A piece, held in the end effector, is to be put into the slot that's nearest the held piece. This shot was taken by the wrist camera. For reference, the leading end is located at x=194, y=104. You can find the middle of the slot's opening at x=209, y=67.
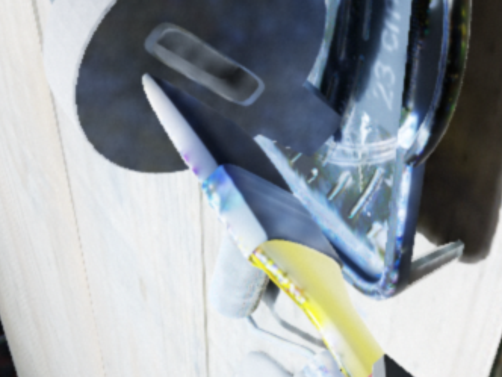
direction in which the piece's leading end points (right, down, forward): [-0.53, -0.77, 0.35]
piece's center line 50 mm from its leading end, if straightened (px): x=279, y=213
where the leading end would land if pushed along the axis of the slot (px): x=171, y=75

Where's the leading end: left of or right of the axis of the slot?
left

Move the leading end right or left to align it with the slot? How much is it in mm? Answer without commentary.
right, 11 mm

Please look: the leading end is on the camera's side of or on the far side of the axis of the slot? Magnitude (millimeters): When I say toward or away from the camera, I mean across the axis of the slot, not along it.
camera's side, 9 mm

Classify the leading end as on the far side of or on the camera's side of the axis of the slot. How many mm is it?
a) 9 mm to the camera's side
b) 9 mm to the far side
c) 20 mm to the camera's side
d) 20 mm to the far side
a

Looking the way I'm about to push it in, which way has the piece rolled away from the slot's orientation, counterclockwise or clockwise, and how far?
Clockwise, 1.6°.

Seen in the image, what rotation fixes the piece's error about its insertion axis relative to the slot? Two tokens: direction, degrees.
anticlockwise 1.6

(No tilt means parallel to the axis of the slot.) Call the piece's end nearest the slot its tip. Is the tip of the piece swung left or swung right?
It's swung right.

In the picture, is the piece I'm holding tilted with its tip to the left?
No
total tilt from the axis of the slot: 3.7°
